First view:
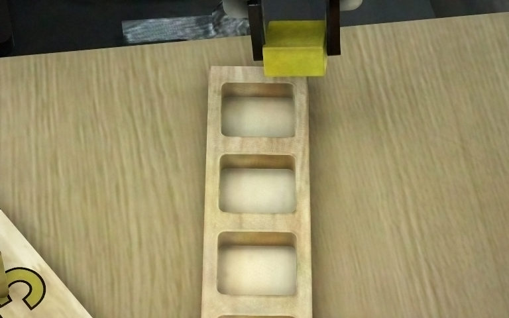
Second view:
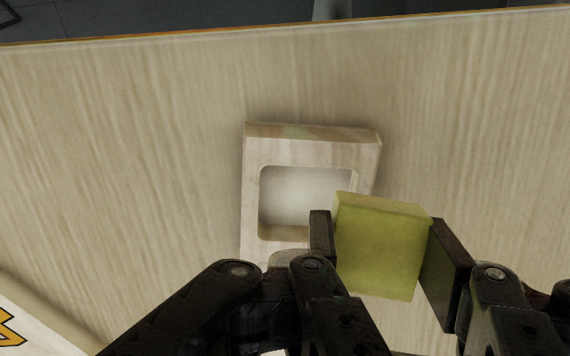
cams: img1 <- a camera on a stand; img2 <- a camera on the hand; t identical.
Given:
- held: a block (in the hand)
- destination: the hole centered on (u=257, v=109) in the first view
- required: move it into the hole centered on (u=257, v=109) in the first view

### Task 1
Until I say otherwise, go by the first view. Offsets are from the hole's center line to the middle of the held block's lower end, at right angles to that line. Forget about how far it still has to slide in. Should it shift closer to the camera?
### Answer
Yes
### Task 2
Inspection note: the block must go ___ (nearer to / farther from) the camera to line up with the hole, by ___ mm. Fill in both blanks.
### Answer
Nearer to, 8 mm
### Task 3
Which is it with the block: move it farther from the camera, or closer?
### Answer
Move it closer to the camera, 8 mm.
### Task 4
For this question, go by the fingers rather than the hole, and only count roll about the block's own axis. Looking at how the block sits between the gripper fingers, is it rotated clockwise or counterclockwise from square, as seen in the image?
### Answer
Clockwise
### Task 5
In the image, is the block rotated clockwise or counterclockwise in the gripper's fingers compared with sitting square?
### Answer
clockwise
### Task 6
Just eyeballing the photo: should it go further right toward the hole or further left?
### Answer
It should go further left.
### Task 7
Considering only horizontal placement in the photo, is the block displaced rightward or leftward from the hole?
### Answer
It's displaced rightward.
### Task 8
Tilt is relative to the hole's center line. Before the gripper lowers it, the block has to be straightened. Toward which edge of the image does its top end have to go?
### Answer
Right
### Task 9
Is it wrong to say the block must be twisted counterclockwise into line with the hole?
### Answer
No
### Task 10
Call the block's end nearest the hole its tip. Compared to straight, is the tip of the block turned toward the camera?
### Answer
Yes
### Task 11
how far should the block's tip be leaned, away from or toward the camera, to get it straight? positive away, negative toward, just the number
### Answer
+18.0°
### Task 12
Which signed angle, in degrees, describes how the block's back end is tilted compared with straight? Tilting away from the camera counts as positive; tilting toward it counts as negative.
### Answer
+18.0°
